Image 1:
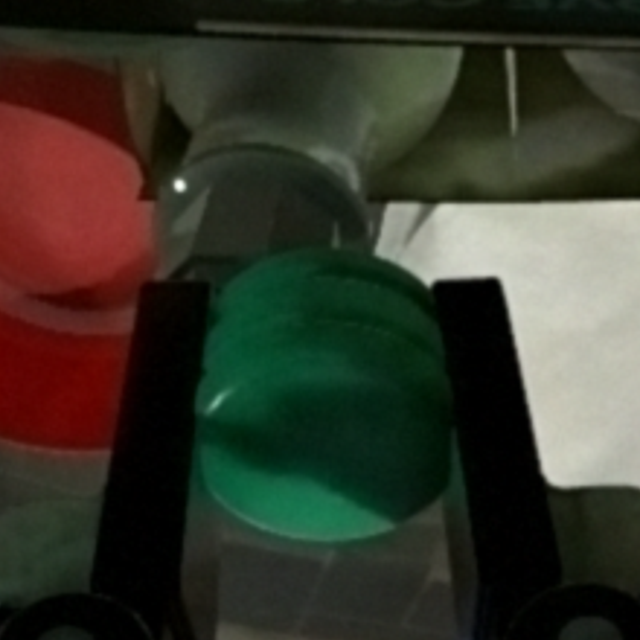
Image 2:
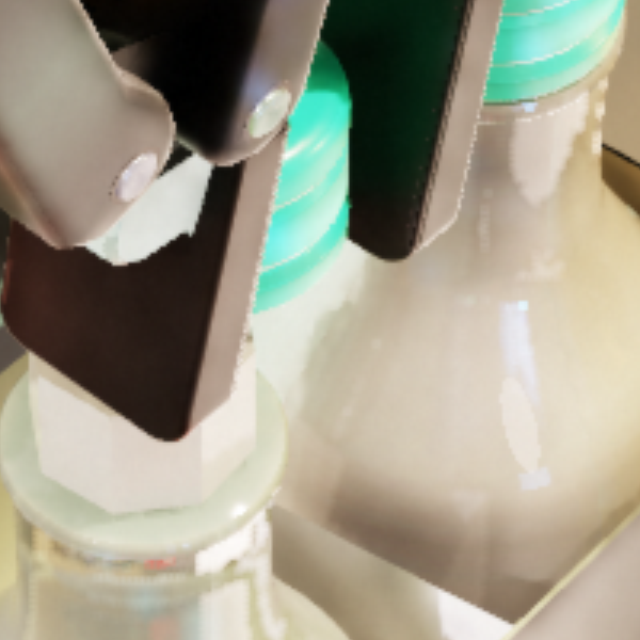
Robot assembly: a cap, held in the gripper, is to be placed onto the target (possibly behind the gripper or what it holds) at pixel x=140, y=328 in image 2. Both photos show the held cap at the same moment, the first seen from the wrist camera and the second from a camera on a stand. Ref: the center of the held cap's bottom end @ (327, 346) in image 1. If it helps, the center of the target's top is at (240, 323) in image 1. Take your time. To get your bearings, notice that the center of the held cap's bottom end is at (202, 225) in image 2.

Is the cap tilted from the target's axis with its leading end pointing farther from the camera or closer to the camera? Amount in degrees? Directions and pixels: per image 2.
6° closer
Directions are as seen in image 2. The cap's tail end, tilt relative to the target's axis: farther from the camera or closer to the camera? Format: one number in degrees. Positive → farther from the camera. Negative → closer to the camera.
6
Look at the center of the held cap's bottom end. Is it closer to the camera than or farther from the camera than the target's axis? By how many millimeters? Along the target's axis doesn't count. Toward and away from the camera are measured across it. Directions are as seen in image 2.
8.2 mm farther
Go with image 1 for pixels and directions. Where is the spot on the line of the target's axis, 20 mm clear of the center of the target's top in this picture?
(210, 463)
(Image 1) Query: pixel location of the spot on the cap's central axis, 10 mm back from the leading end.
(326, 411)
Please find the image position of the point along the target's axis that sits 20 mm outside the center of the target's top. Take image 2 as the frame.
(140, 173)
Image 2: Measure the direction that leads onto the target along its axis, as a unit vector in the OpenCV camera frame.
[-0.02, 0.69, 0.72]
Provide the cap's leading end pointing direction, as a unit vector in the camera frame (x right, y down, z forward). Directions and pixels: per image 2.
[-0.02, 0.76, 0.65]
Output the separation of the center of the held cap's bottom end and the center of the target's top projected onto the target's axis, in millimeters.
4.4
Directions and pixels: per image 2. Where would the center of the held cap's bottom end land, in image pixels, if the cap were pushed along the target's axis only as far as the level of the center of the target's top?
(201, 258)
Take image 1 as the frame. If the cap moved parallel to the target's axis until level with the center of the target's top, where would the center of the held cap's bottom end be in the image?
(331, 318)
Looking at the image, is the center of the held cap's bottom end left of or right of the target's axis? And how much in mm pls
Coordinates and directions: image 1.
9.3 mm right
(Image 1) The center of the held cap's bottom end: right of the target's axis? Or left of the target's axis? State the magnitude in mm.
9.3 mm right
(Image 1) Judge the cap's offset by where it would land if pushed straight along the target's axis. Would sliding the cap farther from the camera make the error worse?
No
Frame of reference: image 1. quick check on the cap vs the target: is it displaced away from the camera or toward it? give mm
toward the camera, 3.1 mm
